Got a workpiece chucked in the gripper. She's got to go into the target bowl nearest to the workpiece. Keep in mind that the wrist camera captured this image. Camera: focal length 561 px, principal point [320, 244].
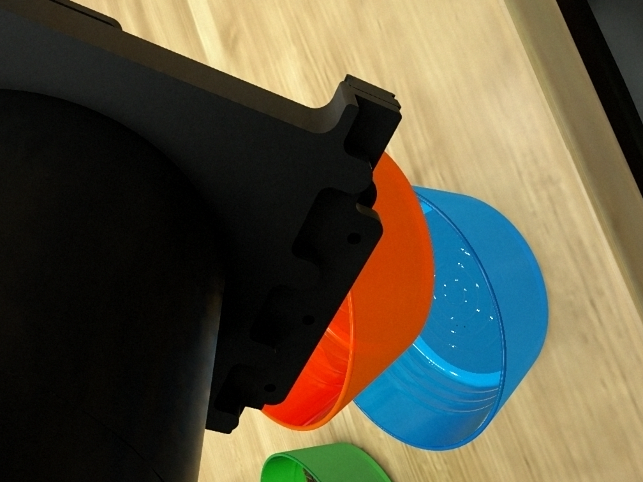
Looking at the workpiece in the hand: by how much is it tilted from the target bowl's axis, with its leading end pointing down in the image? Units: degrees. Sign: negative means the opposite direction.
0
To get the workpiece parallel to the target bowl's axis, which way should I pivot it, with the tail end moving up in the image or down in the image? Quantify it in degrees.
0°
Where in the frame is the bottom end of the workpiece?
[351, 246]
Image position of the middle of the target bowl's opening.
[387, 317]
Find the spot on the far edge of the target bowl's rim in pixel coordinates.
[319, 333]
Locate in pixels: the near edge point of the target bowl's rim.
[489, 293]
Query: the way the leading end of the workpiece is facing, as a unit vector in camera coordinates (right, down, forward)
[0.80, -0.22, 0.56]
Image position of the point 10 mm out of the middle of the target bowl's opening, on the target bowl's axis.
[370, 323]
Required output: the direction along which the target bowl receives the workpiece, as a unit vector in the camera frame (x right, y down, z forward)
[0.80, -0.21, 0.57]
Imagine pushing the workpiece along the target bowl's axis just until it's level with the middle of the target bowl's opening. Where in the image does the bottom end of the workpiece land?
[374, 240]
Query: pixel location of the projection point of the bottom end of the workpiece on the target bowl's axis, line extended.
[365, 325]
